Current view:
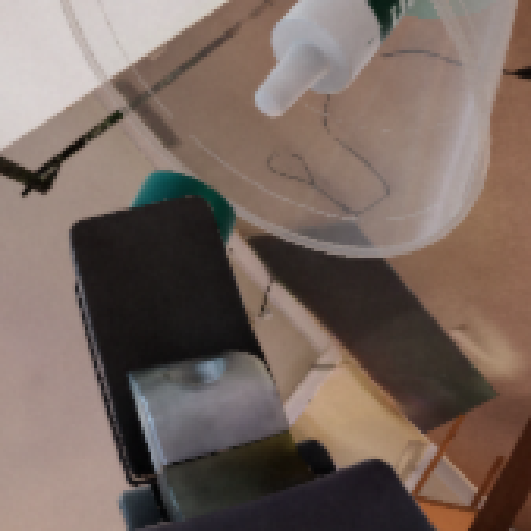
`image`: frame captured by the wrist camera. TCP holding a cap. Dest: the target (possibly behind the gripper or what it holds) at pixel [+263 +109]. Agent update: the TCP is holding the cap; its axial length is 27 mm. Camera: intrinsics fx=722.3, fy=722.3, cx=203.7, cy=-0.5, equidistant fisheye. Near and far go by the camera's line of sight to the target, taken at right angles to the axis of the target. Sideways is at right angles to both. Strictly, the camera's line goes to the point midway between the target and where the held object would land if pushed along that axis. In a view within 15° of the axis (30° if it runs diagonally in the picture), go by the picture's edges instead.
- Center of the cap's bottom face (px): x=191, y=198
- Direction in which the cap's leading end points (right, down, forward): [0.35, -0.69, 0.63]
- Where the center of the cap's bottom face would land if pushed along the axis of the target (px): x=255, y=129

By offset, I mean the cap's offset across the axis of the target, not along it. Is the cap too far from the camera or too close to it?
Too far from the camera, by 7.0 mm.
